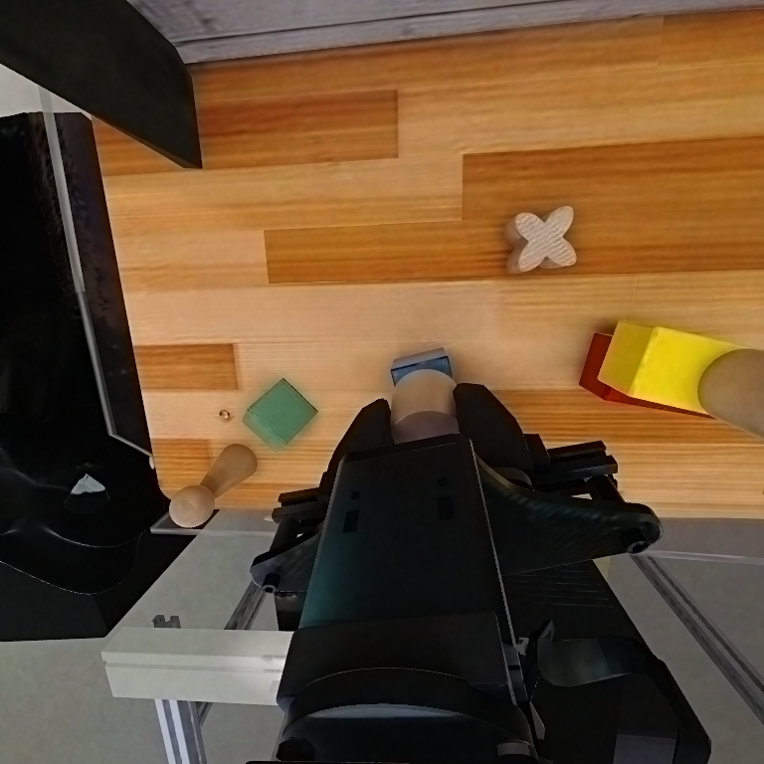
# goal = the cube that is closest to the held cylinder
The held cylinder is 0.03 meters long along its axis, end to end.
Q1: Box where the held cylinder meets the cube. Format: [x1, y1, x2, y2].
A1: [360, 320, 500, 460]
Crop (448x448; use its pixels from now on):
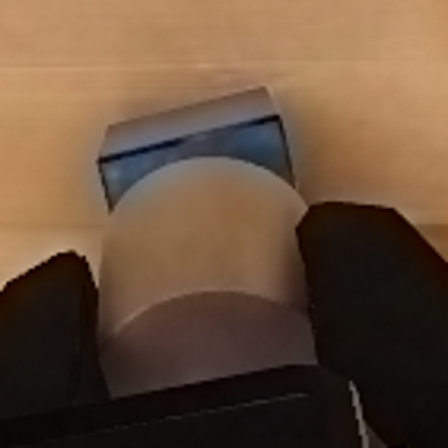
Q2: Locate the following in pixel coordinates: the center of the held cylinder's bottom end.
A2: (209, 251)
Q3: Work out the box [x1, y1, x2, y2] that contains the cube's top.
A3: [92, 111, 325, 342]
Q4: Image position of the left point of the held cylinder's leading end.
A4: (101, 249)
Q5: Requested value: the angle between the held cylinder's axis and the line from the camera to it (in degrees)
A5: 32.2
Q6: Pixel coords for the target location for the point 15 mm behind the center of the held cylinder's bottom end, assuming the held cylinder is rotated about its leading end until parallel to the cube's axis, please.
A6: (211, 285)
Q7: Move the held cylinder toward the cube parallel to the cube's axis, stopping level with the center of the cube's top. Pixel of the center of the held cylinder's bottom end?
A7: (206, 207)
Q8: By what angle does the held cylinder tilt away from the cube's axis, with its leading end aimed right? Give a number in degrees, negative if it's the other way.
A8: -1.3
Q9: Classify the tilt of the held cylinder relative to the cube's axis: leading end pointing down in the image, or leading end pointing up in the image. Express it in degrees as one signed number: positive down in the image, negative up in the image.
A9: -15.7
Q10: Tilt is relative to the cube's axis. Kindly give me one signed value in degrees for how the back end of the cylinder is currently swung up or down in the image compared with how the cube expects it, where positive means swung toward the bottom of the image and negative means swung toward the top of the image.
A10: +15.7°
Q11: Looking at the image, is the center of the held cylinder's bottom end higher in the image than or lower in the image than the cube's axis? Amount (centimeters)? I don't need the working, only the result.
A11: 0.4 cm higher
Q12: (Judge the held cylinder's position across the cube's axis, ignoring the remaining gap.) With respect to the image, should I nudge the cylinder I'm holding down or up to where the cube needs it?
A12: down
